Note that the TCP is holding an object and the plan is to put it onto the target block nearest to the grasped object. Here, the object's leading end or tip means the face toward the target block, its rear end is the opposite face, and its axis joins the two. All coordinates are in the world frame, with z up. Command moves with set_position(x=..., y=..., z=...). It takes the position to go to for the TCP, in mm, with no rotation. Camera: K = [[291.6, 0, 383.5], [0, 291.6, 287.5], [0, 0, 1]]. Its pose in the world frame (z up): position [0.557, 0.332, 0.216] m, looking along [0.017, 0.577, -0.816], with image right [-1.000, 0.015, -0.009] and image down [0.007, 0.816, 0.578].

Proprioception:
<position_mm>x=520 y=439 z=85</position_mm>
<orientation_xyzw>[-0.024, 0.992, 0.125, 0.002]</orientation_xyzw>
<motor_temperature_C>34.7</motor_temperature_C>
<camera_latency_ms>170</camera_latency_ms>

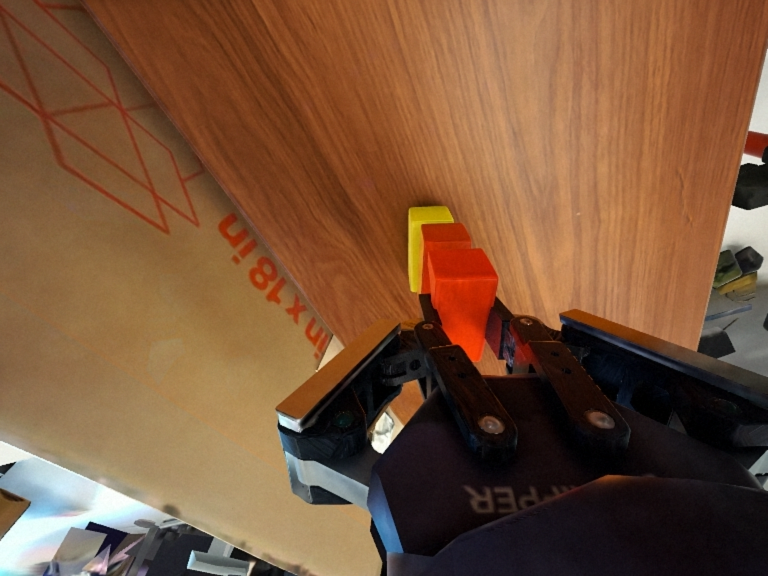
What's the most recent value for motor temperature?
34.7 C
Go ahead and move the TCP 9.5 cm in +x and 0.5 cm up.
set_position(x=615, y=439, z=90)
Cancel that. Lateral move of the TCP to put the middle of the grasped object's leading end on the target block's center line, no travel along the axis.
set_position(x=521, y=443, z=85)
